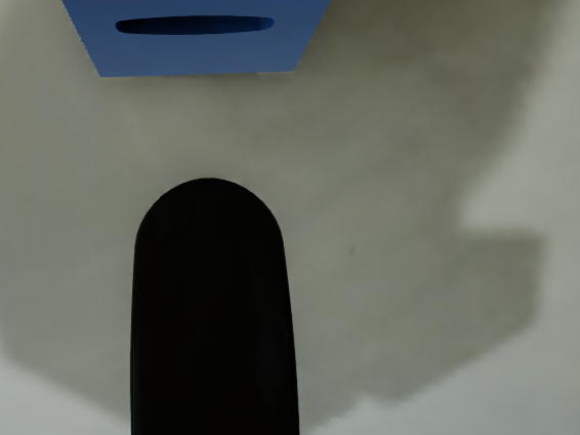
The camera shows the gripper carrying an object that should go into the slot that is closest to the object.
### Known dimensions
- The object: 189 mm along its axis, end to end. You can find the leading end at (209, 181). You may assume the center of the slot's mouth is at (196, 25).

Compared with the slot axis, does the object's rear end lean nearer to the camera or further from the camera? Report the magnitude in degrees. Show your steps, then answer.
If it were straight, the object would be seen about 82° from end-on
It's seen about 60° from end-on
Its rear end leans 82 - 60 = 22° nearer to the camera, so its leading end points further from the camera
Final answer: 22° nearer
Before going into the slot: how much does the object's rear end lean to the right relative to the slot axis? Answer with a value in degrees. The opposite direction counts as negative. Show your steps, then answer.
Leading end at (209, 181)
30 mm back along its center line: (214, 408)
If it were straight, that would be at (225, 400)
The difference has a component of 11.0 px to the left
At about 8.0 px/mm, that's 11.0 / 8.0 = 1.4 mm
Its rear end leans asin(1.4 / 30) = 3° that way, so its leading end points to the right
Final answer: -3
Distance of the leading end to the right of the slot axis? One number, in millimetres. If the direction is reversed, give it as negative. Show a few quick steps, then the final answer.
Leading end at (209, 181), slot at (196, 25)
Gap along the axis ≈ 21.9 mm
Pushed straight in, it lands at (197, 25)
Its miss has a component of 0.9 px to the right
Scale that way ≈ 7.19 px/mm
Offset = 0.9 / 7.19 = 0.1 mm
Final answer: 0.1
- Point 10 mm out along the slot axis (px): (201, 96)
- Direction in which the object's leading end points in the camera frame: [-0.06, -0.92, 0.40]
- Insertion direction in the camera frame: [-0.08, -1.00, 0.04]
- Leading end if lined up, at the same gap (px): (208, 181)
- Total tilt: 21°
